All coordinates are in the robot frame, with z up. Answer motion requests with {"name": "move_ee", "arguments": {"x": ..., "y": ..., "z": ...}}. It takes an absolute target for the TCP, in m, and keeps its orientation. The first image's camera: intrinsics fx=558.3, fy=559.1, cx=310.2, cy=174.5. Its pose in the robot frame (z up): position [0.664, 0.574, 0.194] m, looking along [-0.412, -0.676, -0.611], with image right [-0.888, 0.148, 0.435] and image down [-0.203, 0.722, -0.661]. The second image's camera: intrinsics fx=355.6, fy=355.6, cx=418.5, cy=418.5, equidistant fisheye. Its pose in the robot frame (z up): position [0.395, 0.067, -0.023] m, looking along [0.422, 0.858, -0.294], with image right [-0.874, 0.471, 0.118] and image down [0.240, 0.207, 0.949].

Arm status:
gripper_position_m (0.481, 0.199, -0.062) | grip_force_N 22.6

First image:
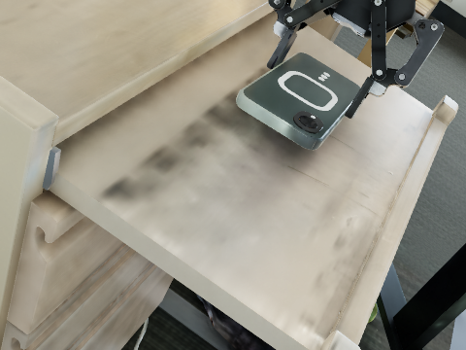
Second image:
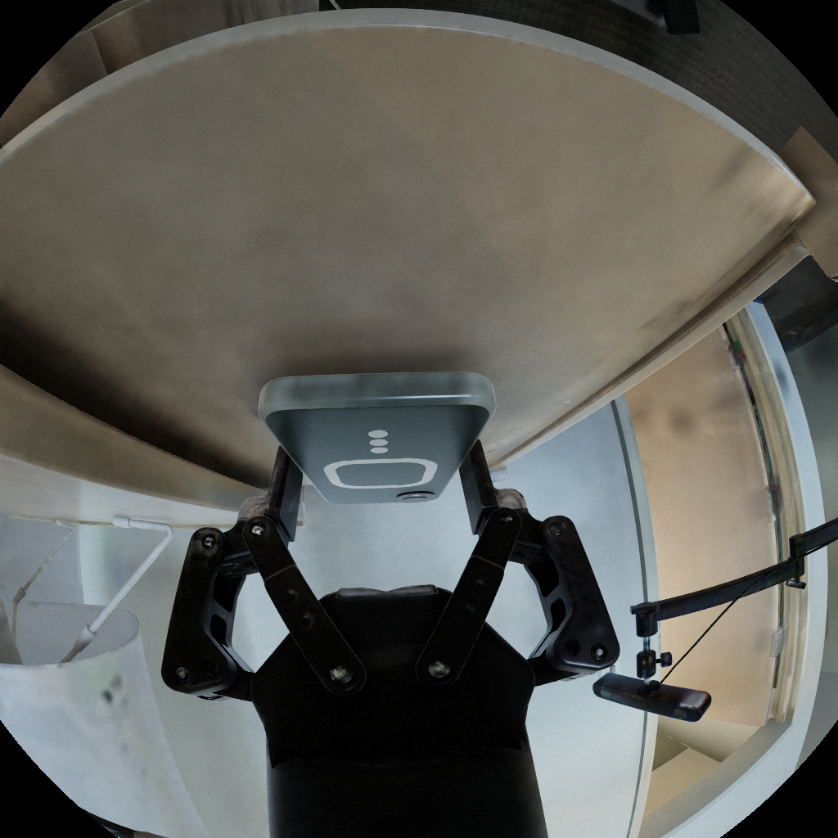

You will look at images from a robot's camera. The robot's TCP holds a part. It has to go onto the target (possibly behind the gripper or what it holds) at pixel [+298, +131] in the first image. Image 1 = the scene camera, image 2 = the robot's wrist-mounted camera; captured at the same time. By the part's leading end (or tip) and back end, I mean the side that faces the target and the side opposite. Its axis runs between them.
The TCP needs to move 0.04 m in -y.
{"name": "move_ee", "arguments": {"x": 0.481, "y": 0.159, "z": -0.062}}
